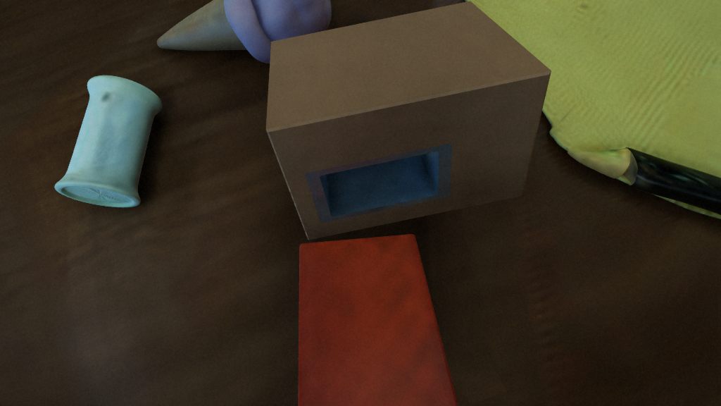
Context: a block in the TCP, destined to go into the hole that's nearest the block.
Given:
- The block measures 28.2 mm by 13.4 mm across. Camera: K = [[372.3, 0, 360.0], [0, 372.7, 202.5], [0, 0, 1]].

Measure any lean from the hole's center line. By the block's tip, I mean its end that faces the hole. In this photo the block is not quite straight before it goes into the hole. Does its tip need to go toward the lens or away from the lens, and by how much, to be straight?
Away from the lens, 2.6°
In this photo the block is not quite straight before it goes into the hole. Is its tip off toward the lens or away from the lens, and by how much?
Toward the lens, 2.6°
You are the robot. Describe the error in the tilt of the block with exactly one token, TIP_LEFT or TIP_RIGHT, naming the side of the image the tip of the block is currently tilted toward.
TIP_RIGHT
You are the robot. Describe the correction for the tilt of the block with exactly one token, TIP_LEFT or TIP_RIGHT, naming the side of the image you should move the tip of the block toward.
TIP_LEFT
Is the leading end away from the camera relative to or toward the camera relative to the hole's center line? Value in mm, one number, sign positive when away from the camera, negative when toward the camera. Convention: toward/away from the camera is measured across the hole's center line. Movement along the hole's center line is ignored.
10.2
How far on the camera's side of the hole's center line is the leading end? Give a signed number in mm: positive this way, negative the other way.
-10.2
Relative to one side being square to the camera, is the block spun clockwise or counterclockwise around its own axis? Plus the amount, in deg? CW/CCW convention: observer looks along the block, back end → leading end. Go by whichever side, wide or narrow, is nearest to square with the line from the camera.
Clockwise, 3.3 degrees
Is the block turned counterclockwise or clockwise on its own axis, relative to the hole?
Clockwise
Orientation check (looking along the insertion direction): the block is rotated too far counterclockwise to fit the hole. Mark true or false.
False
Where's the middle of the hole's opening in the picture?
[382, 185]
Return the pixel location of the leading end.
[357, 253]
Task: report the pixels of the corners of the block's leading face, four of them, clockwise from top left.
[299, 242], [414, 232], [409, 263], [305, 272]
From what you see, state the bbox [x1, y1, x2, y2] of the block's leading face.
[299, 232, 414, 272]
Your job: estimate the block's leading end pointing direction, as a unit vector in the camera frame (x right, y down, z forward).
[-0.10, -0.73, 0.68]
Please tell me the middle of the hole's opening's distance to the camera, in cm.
9.7 cm
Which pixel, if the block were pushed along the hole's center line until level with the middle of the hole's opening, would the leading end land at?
[351, 220]
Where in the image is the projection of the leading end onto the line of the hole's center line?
[391, 218]
